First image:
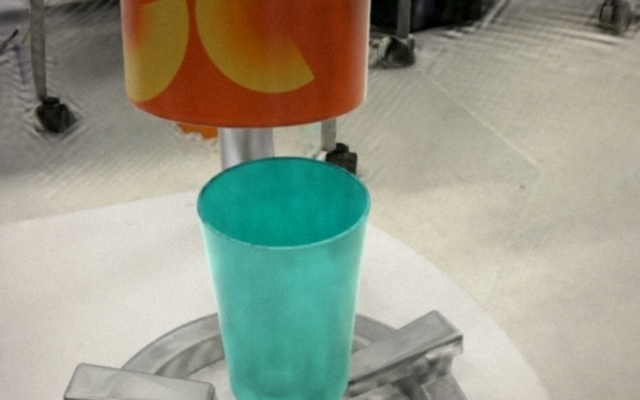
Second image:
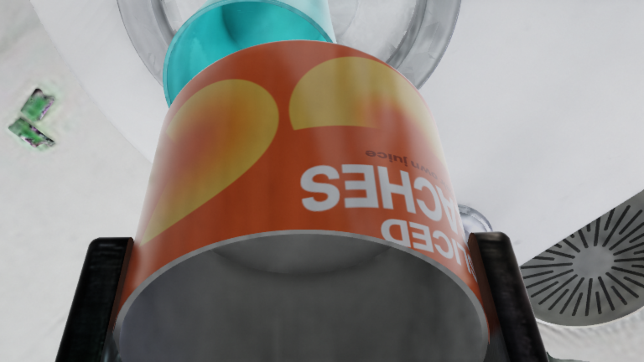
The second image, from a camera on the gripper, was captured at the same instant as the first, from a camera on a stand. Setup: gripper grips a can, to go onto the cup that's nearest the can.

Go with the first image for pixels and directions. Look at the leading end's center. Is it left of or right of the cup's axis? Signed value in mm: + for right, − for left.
-9
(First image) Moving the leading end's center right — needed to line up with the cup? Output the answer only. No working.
yes
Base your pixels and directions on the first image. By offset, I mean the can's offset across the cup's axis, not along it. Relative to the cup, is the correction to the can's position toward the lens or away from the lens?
Toward the lens
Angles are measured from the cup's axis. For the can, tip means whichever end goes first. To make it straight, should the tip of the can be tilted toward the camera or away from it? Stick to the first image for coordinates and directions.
The tip should be tilted 10° away from the camera.
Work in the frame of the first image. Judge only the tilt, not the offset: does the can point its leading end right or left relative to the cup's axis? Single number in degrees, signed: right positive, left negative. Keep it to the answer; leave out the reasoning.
-2
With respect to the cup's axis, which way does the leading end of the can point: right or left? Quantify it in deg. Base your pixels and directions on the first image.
left, 2°
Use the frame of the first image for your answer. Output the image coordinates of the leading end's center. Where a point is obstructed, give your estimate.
(247, 95)
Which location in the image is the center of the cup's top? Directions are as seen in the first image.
(283, 198)
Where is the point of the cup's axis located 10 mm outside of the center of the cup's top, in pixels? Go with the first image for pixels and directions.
(283, 167)
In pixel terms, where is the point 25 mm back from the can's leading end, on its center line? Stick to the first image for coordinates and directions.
(246, 3)
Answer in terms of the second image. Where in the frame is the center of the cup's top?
(254, 88)
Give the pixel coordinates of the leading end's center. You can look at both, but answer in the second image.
(300, 159)
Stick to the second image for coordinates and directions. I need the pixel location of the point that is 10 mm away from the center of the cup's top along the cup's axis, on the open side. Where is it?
(250, 104)
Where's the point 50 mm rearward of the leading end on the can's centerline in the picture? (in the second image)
(302, 336)
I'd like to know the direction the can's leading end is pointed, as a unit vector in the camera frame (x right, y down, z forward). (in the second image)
[-0.03, -0.66, 0.75]
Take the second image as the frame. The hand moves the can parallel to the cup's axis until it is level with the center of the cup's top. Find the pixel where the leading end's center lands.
(304, 110)
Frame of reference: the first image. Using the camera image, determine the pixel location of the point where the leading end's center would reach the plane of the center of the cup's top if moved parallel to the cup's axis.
(251, 178)
